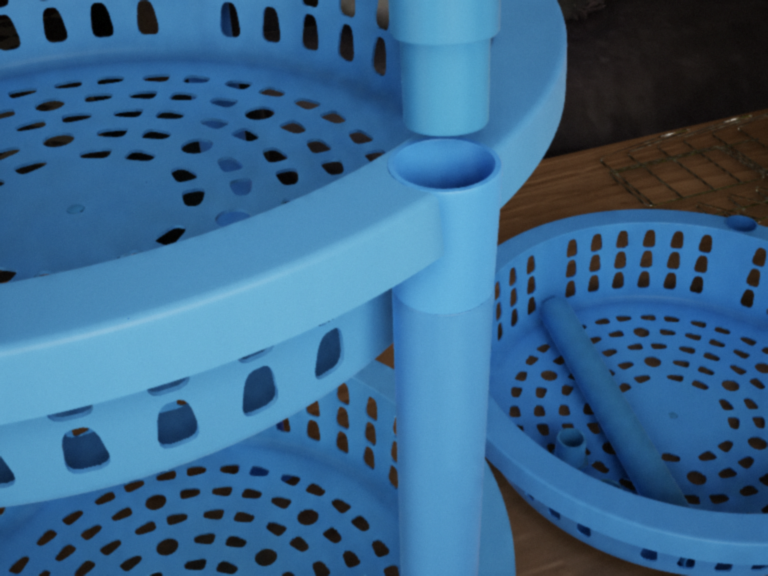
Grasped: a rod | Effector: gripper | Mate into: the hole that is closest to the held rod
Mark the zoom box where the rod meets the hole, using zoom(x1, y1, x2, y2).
zoom(360, 60, 580, 280)
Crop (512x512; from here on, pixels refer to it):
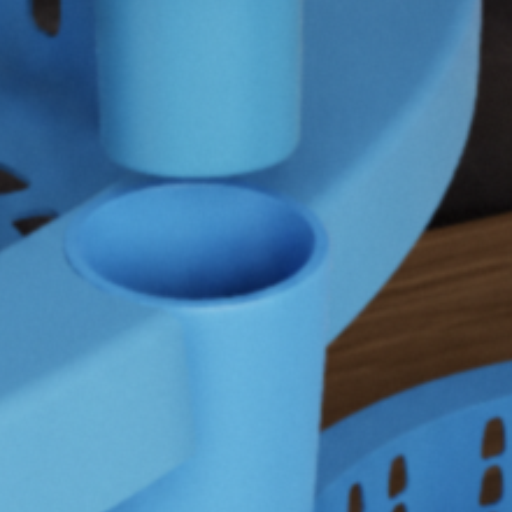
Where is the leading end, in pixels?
(200, 146)
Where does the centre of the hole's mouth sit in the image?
(195, 239)
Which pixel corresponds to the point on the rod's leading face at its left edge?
(101, 148)
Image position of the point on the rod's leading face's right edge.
(299, 144)
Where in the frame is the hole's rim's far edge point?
(196, 184)
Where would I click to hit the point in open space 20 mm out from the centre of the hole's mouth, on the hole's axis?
(198, 14)
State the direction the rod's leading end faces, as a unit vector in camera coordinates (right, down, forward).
[0.04, 0.88, 0.48]
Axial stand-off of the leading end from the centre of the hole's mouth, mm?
3 mm
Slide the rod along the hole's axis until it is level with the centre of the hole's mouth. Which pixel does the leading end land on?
(199, 180)
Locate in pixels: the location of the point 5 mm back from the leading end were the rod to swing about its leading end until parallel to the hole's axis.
(201, 93)
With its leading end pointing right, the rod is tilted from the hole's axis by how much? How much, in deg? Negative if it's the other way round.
1
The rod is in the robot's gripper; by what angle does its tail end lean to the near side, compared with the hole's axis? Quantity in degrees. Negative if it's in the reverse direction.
-8
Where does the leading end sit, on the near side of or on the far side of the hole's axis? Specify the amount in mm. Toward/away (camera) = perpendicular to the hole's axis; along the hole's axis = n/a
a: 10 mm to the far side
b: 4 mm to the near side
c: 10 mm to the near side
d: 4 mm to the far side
a
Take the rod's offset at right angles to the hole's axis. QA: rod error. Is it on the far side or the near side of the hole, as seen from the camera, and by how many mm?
Far side, 10 mm
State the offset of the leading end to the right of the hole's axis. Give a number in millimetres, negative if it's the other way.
0
